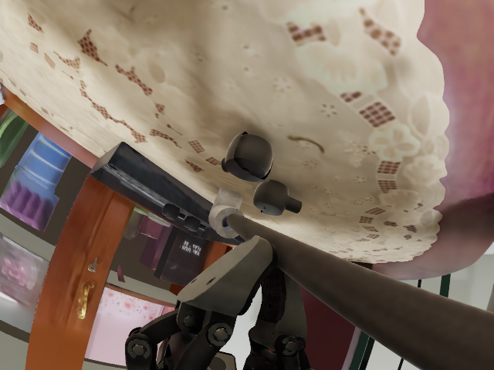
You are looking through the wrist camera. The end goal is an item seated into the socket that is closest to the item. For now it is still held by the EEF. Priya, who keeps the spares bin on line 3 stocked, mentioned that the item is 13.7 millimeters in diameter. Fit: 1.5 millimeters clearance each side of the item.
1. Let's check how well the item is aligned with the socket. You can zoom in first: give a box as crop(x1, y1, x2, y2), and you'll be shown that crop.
crop(180, 170, 280, 270)
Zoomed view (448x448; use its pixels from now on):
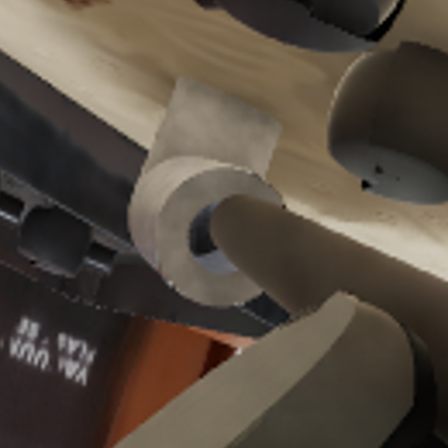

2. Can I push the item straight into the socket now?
Not yet. Tilt the item's back end 3.1 degrees right, pivoting on its leading end. Move the item 3 mm right and 6 mm down in the image. Then guide it straight in.

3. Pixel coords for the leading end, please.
(240, 225)

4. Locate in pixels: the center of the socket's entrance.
(223, 237)

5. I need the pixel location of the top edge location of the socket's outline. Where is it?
(223, 200)

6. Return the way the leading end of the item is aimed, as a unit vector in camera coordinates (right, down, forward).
[-0.24, 0.03, 0.97]

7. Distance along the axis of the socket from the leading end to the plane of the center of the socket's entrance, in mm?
Can't tell exactly at this size: roughly 23 to 48 mm. A closer look would settle it.

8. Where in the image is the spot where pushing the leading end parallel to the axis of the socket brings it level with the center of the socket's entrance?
(209, 210)
